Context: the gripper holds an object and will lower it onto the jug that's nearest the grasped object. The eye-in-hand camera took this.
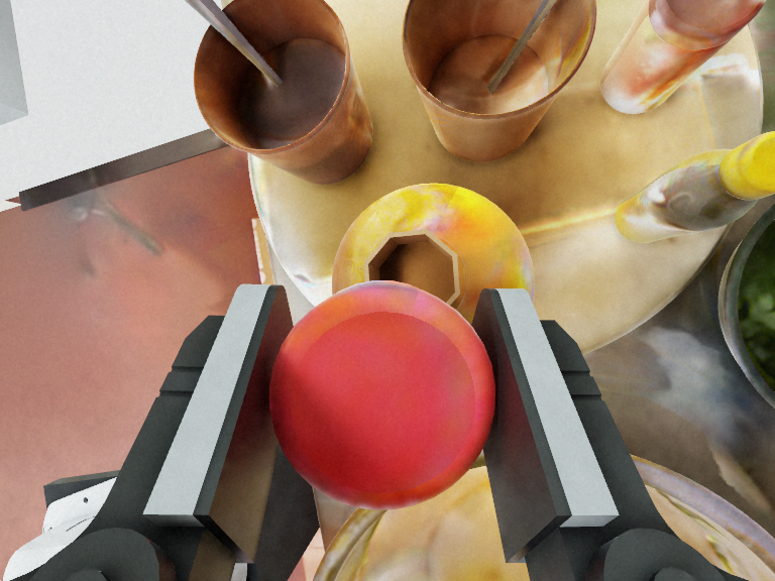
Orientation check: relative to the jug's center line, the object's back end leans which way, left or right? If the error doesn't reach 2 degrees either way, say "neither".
right
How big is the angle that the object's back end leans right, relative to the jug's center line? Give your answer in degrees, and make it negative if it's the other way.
12
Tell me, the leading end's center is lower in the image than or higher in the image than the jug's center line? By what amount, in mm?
lower, 20 mm
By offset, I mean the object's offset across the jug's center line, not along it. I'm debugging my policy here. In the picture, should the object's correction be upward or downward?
Upward
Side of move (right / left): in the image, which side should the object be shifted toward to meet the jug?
Right
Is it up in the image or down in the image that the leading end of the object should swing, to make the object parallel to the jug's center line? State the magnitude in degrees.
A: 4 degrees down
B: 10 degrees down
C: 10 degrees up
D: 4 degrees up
A
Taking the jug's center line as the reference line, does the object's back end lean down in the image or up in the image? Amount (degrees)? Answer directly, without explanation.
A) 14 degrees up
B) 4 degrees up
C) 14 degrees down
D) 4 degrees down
D
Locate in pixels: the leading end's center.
(382, 366)
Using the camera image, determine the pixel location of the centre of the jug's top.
(410, 278)
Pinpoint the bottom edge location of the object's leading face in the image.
(381, 450)
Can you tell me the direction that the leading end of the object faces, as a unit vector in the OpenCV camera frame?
[-0.03, -0.06, 1.00]
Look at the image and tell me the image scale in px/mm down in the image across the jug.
3.4
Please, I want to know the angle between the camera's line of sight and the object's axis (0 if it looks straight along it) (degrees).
15 degrees
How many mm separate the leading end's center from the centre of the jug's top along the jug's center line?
Hard to tell from nearly end-on: about 27 to 39 mm. A look from the side would settle it.
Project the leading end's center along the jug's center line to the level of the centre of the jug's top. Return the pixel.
(405, 344)
